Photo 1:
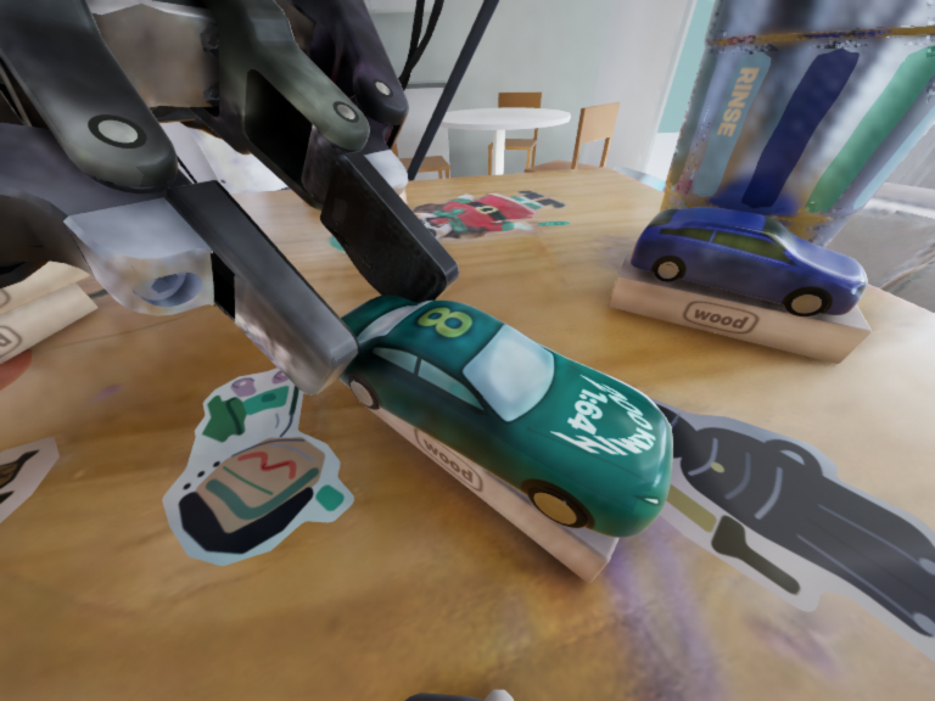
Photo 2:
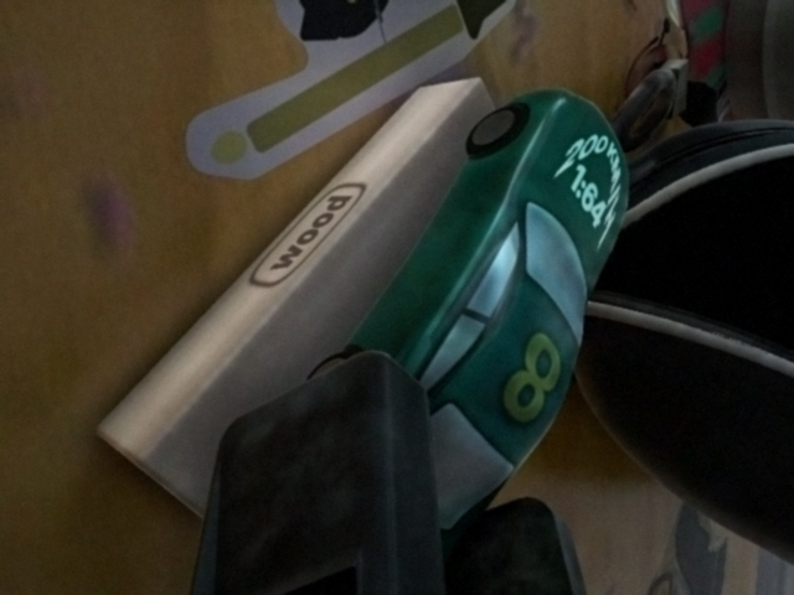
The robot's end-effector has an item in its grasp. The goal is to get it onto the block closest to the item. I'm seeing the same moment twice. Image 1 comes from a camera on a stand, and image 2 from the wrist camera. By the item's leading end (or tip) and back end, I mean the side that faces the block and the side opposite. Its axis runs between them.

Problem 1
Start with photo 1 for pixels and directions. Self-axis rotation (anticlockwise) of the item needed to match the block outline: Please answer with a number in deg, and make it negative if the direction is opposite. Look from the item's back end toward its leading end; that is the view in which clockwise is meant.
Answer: -6.0
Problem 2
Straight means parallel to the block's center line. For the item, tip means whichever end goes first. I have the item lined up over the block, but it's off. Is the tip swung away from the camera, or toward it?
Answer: Toward the camera.
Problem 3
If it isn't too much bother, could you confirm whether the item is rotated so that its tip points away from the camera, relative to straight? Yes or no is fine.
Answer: No
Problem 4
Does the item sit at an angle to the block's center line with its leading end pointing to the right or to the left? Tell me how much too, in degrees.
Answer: 1.4° left
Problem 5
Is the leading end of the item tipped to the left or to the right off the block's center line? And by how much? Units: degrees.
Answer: 1.4° left
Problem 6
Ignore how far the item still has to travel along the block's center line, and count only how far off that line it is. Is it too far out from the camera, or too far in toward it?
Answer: Too far in toward the camera, 6 mm.
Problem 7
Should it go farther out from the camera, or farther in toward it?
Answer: Farther out from the camera, 6 mm.
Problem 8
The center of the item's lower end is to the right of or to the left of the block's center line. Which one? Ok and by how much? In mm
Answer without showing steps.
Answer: 0 mm
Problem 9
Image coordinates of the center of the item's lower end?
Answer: (475, 409)
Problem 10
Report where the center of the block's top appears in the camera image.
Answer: (477, 408)
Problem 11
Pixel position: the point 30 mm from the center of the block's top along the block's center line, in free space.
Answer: (477, 306)
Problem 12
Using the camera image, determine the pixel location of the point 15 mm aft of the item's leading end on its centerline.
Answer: (477, 359)
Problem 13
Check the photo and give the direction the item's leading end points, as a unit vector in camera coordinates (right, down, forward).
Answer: [0.00, 0.77, 0.64]
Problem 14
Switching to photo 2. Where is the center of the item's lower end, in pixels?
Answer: (440, 309)
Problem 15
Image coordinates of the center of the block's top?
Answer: (383, 297)
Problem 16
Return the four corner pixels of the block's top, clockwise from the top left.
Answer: (481, 72), (537, 195), (263, 569), (131, 463)
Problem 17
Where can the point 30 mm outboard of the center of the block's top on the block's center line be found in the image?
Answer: (560, 326)
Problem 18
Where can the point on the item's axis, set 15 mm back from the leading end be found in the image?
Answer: (524, 320)
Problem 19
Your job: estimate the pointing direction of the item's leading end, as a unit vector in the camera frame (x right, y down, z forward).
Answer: [-0.66, -0.08, 0.75]
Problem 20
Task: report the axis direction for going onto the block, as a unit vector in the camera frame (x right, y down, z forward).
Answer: [-0.68, -0.11, 0.73]
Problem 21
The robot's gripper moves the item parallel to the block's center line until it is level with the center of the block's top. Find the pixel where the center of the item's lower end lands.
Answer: (409, 303)
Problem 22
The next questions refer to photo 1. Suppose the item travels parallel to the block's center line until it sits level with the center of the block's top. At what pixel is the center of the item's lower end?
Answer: (475, 426)
